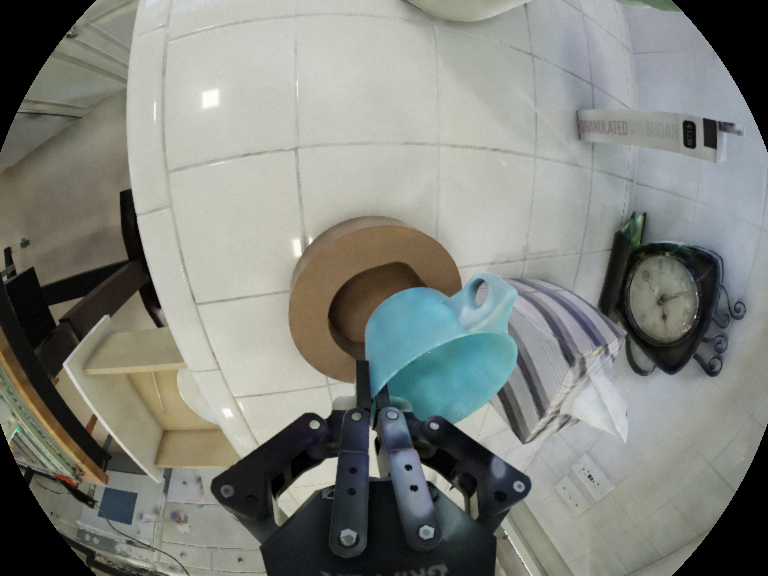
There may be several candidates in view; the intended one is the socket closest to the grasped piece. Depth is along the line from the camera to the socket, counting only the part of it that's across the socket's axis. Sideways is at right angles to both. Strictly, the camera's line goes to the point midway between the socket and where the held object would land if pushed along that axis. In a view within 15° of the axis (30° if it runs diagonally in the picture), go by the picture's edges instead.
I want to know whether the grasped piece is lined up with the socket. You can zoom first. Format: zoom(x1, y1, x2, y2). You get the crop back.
zoom(240, 220, 480, 460)
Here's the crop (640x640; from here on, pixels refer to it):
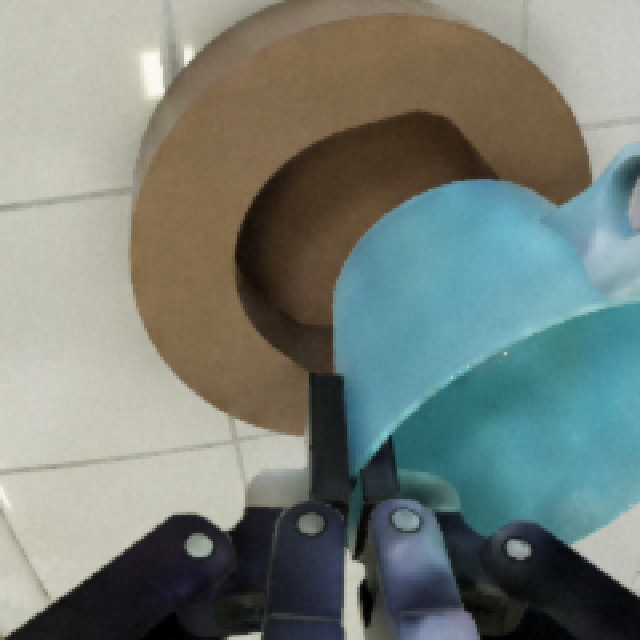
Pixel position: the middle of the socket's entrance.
(379, 258)
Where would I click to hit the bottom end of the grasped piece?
(450, 279)
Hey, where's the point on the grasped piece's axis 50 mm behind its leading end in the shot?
(529, 413)
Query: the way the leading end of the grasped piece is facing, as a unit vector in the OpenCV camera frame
[-0.31, -0.53, 0.79]
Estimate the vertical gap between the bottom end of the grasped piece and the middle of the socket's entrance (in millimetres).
13.9 mm
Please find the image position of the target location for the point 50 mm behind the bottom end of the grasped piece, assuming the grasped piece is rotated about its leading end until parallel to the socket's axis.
(526, 392)
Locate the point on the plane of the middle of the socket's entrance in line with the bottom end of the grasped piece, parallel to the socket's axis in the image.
(433, 254)
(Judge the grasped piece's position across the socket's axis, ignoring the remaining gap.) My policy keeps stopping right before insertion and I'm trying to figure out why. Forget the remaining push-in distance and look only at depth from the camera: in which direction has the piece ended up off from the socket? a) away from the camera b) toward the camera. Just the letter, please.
a
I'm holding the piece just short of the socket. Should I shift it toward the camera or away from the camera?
I should shift it toward the camera.
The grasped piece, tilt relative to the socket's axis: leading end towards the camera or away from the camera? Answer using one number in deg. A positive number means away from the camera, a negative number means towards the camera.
-8
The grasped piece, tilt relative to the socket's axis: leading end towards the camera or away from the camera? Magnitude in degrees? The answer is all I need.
Towards, 8 degrees
